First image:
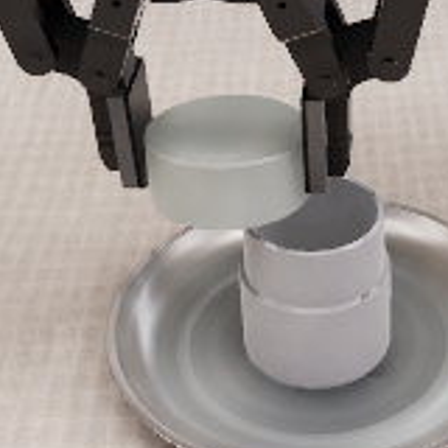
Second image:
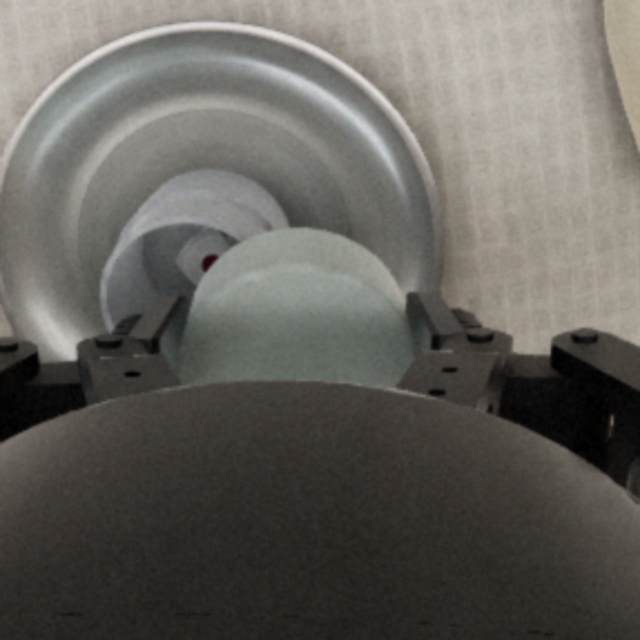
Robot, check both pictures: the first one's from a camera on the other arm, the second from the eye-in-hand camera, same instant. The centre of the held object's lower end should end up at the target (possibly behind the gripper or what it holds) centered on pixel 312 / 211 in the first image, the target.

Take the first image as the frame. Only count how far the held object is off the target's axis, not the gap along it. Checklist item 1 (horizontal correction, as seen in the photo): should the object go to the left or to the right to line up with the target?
Right
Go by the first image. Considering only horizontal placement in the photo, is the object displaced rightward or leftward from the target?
It's displaced leftward.
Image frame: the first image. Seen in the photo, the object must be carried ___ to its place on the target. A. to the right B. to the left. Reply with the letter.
A
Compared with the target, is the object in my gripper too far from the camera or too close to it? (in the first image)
It's too far from the camera.
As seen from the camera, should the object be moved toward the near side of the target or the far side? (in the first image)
near
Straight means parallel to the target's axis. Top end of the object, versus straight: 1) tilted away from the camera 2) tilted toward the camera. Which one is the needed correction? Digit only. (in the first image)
2
